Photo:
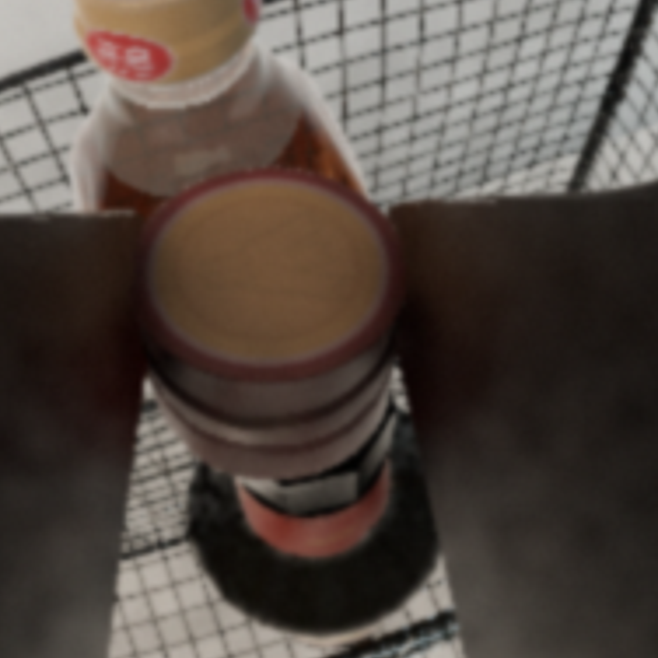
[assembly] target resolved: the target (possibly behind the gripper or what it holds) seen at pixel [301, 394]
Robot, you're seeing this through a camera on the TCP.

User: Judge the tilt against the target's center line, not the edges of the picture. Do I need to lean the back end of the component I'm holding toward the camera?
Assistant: Yes.
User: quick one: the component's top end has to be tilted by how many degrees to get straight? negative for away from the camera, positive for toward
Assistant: +11°
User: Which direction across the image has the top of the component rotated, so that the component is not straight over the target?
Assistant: Right
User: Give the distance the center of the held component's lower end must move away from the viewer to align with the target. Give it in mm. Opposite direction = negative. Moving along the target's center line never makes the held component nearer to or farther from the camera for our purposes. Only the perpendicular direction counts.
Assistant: -1.0
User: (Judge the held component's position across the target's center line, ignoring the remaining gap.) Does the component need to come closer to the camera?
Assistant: Yes.
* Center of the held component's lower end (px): [272, 379]
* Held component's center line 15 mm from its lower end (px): [269, 313]
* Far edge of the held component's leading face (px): [252, 289]
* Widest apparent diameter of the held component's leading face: 232 px
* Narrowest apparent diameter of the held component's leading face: 196 px
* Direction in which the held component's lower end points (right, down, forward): [0.02, 0.62, 0.78]
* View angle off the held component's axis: 32 deg
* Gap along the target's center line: 5.3 mm
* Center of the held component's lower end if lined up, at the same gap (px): [299, 381]
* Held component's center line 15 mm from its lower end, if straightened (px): [261, 335]
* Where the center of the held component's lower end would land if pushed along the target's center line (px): [275, 392]
